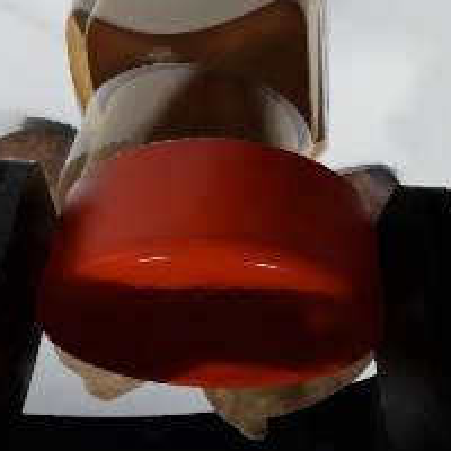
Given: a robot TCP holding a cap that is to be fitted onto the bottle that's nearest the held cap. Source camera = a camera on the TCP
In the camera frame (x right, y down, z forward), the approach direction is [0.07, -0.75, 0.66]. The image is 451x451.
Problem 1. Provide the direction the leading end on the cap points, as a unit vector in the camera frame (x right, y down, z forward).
[0.01, -0.74, 0.67]

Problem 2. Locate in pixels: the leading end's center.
[221, 235]

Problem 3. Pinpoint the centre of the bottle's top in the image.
[185, 220]

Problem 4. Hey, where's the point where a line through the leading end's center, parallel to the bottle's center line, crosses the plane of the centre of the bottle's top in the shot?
[223, 218]

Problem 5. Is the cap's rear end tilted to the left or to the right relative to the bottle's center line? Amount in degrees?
right, 3.1°

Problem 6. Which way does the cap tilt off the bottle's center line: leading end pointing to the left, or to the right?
left

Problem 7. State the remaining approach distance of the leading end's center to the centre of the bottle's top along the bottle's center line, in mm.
2.8 mm

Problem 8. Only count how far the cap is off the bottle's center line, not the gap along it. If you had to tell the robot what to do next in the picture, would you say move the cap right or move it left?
I'd say move it left.

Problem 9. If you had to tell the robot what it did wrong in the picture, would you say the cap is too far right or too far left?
I'd say it's too far right.

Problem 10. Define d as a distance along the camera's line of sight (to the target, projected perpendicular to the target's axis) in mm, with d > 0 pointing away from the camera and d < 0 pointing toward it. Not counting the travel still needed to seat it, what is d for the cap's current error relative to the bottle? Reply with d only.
-2.1

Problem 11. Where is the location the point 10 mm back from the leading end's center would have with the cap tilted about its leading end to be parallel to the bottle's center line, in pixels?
[212, 302]

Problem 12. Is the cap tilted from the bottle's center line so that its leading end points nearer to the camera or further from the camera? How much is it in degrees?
further, 1.4°

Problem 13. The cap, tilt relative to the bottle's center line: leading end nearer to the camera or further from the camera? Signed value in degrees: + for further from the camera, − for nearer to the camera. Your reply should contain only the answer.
1.4

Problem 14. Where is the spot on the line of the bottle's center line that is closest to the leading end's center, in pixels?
[182, 237]
